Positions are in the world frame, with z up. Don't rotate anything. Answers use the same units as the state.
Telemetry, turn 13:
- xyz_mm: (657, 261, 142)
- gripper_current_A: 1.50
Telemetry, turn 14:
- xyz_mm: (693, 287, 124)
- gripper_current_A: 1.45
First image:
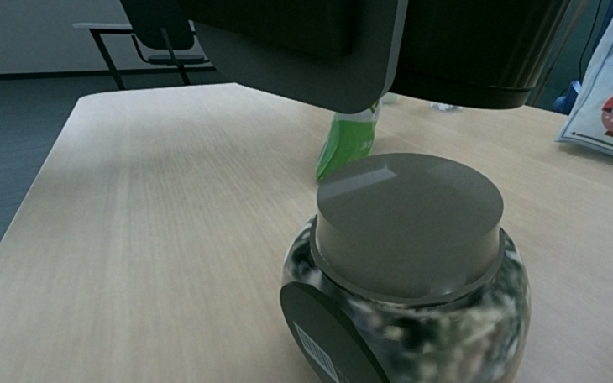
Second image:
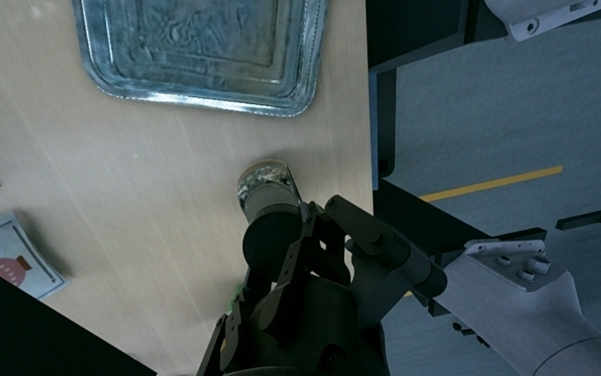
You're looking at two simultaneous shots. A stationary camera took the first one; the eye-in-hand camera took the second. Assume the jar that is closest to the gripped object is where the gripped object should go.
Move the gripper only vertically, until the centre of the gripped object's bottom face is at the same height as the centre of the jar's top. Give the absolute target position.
(693, 287, 89)

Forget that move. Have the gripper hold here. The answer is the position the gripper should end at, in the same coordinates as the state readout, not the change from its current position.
(693, 287, 124)

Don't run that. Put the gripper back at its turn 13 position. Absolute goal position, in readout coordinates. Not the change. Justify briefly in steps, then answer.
Now at (693, 287, 124)
Move by (-36, -26, 18)
x: 693 - 36 = 657
y: 287 - 26 = 261
z: 124 + 18 = 142
Answer: (657, 261, 142)
